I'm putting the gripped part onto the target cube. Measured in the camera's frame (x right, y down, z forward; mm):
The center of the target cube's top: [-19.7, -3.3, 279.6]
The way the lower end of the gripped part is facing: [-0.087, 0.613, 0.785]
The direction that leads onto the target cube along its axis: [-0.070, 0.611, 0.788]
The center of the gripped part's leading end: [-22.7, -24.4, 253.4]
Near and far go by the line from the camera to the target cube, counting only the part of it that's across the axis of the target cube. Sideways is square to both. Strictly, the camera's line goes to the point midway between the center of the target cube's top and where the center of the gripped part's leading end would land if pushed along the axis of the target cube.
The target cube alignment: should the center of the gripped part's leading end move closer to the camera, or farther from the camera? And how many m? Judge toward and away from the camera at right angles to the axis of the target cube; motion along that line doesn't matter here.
Closer, 0.001 m

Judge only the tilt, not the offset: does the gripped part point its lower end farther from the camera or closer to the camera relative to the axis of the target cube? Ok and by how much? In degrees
0 degrees

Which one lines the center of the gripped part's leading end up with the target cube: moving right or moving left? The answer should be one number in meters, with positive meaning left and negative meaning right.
-0.005

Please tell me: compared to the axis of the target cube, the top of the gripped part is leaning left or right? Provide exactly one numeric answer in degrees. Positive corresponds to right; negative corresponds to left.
1
